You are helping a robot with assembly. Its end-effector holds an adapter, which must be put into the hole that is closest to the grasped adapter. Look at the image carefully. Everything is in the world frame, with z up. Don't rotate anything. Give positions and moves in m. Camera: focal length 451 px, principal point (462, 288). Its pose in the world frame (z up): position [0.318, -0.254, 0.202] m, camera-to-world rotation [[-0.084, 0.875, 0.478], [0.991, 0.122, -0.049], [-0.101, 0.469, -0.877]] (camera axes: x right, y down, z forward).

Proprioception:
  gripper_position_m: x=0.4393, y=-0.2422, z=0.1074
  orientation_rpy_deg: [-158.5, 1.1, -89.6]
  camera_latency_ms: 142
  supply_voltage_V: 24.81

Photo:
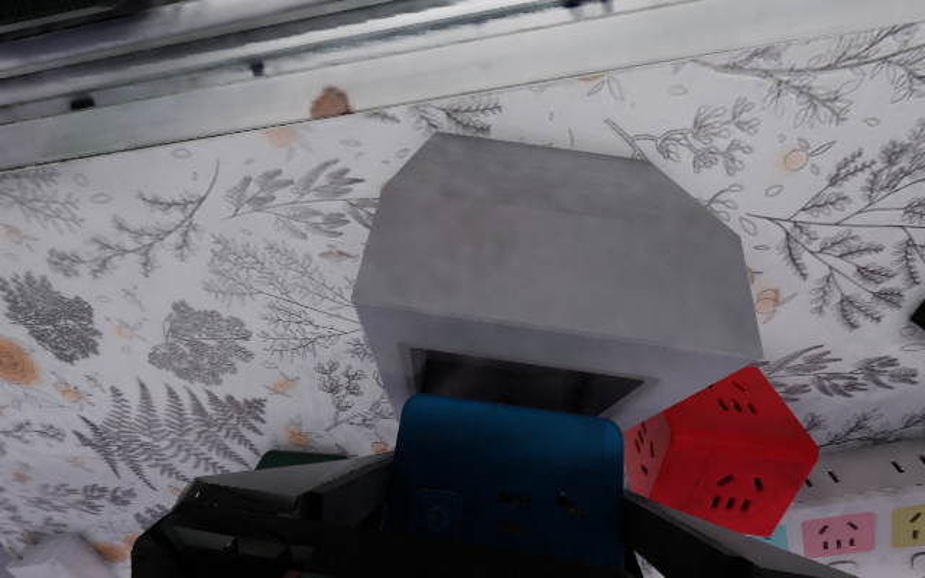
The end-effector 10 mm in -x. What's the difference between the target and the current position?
x=-0.0100, y=0.0000, z=0.0000
